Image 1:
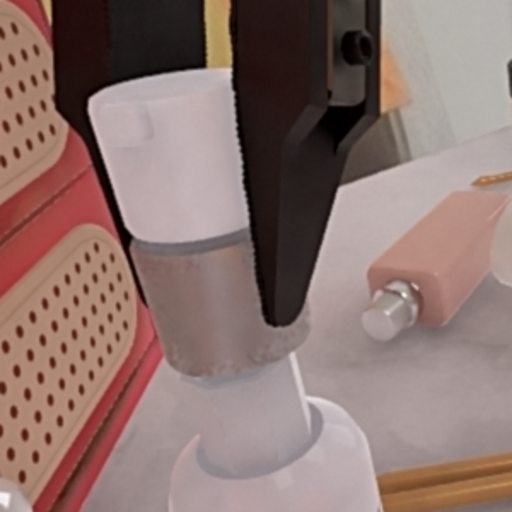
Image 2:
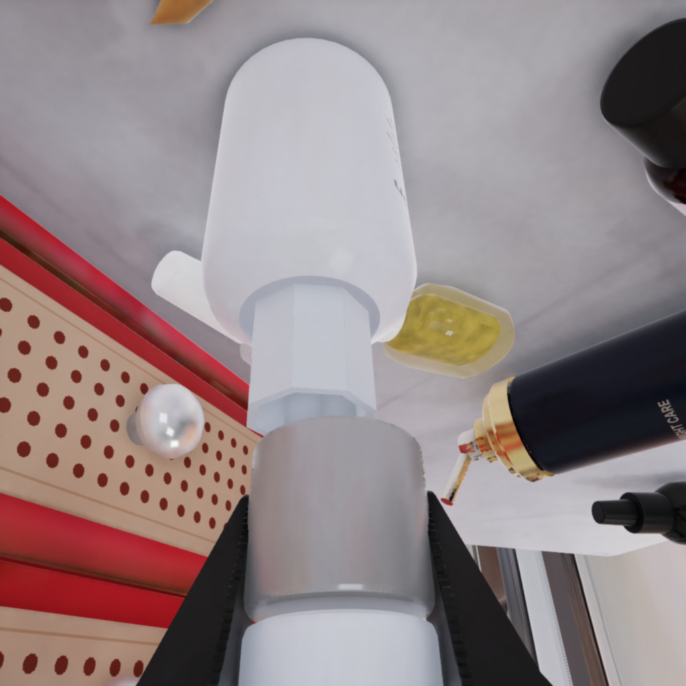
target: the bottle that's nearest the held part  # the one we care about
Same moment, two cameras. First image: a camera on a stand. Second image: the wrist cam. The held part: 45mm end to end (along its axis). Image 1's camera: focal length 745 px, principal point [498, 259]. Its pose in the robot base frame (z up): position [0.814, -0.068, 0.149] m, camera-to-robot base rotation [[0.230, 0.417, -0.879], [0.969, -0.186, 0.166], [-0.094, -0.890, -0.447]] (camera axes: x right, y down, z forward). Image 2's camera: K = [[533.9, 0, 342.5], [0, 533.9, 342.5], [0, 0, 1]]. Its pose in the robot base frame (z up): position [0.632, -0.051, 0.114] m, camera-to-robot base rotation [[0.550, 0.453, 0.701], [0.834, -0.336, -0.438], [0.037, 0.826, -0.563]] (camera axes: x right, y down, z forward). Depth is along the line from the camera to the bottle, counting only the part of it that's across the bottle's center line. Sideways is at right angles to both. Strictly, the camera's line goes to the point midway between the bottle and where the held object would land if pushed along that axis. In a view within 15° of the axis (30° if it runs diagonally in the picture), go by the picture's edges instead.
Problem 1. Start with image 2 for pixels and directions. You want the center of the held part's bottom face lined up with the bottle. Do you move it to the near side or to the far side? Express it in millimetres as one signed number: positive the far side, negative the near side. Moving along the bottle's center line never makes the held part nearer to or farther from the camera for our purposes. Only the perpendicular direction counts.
-2
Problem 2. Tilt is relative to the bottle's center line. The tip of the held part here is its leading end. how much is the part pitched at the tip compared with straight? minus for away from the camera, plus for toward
-2°
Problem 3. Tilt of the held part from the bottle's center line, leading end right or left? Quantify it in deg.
1° right
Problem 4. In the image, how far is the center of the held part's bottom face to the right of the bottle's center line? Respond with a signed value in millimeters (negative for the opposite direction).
4
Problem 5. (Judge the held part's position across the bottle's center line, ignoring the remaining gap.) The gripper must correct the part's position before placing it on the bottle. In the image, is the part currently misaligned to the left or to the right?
To the right
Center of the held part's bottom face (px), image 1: [242, 340]
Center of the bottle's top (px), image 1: [236, 356]
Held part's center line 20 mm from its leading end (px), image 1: [213, 235]
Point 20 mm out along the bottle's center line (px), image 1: [207, 257]
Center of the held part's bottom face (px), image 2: [337, 452]
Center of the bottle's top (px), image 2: [310, 419]
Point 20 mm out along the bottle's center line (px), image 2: [310, 557]
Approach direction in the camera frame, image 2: [-0.04, -0.83, 0.56]
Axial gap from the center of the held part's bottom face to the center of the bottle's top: 5 mm
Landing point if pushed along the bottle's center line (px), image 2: [336, 422]
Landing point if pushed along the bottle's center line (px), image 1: [249, 363]
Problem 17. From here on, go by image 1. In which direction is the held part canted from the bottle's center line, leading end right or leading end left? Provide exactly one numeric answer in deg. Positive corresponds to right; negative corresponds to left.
-1
